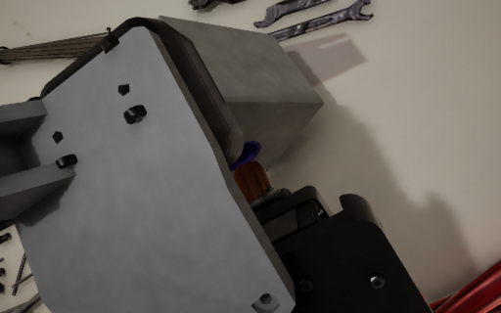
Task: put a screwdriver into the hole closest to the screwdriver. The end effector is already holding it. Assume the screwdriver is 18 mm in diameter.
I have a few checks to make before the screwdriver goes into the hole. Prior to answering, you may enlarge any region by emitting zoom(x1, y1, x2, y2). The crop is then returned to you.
zoom(180, 110, 280, 210)
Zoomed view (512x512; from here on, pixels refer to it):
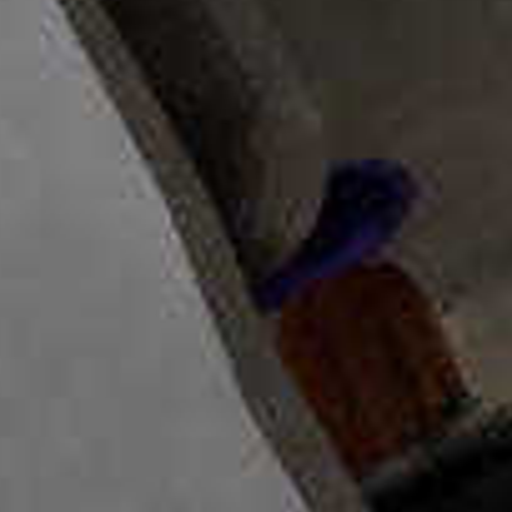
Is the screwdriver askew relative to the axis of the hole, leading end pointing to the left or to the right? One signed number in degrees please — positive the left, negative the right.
-7
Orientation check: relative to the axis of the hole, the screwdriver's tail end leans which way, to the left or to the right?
Left
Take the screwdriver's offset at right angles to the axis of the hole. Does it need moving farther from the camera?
No.
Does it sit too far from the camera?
Yes.
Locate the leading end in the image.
(342, 299)
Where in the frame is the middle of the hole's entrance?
(300, 242)
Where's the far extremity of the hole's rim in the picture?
(324, 282)
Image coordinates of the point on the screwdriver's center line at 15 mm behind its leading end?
(395, 422)
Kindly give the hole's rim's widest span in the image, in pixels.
223 px
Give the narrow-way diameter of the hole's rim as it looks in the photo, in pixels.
96 px
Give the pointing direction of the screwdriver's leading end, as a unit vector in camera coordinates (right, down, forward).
[-0.36, -0.83, 0.42]
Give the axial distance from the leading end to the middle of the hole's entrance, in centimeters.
0.62 cm
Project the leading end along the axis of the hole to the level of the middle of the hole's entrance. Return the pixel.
(315, 253)
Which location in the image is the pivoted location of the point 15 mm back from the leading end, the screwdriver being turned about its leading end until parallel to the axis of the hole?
(411, 414)
